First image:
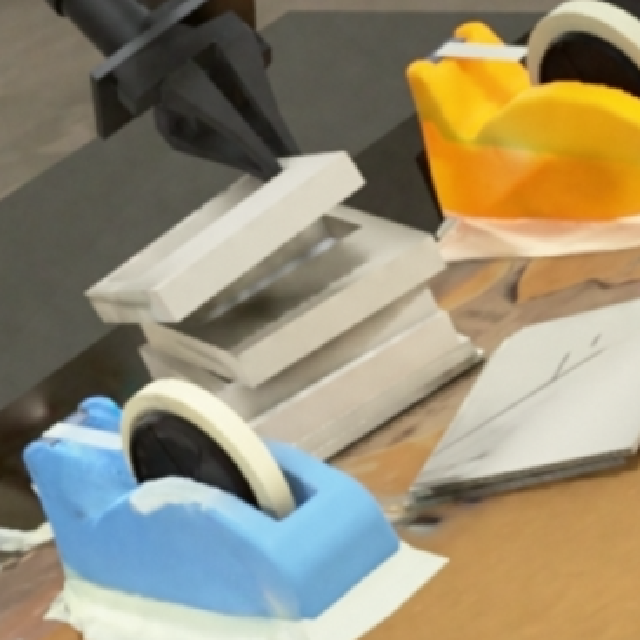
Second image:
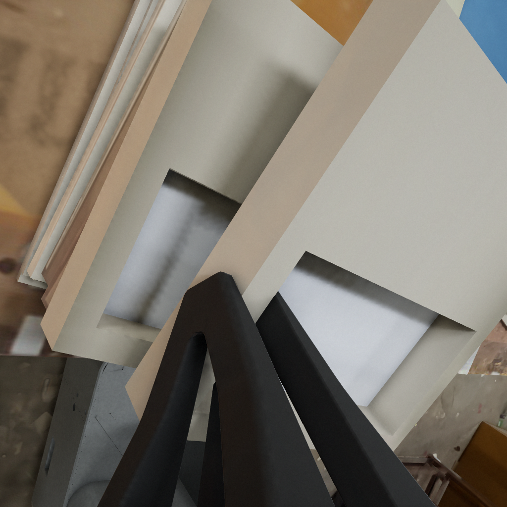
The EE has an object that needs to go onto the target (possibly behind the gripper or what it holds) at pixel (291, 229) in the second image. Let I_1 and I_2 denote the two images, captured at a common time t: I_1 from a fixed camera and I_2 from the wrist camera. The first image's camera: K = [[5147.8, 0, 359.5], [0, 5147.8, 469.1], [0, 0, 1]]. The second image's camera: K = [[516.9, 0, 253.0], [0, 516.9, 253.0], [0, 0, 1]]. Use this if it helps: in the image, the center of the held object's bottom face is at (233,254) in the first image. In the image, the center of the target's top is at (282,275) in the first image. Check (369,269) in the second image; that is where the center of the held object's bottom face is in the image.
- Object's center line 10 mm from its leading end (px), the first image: (222,237)
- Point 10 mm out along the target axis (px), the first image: (274,258)
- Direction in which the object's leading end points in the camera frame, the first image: [0.54, 0.81, 0.21]
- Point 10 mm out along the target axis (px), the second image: (308,237)
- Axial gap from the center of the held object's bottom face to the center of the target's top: 23.1 mm
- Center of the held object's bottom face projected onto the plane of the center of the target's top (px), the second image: (325,248)
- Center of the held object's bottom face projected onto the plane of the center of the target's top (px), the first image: (251,293)
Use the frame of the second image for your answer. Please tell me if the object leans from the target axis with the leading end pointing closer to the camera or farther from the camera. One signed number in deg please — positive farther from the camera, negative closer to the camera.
-5
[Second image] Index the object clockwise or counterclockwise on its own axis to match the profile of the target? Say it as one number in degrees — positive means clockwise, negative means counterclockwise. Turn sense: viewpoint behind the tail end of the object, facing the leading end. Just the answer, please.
-1
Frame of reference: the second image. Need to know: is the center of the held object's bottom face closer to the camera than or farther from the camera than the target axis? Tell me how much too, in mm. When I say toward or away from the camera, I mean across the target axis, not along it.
18.4 mm farther
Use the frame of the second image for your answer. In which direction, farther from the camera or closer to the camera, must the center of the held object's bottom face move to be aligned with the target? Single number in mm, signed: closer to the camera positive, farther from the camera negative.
18.4
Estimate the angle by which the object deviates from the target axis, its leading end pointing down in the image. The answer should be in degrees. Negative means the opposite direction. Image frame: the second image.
-12
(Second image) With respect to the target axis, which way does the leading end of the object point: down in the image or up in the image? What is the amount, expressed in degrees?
12 deg up
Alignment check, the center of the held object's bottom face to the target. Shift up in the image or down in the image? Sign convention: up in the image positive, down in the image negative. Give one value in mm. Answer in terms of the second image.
1.2
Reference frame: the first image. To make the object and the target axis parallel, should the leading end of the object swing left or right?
Left
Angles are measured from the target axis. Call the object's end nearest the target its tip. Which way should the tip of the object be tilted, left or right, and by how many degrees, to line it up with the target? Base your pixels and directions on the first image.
Left, 9 degrees
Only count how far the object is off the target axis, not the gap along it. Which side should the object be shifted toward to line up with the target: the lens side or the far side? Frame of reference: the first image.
the far side
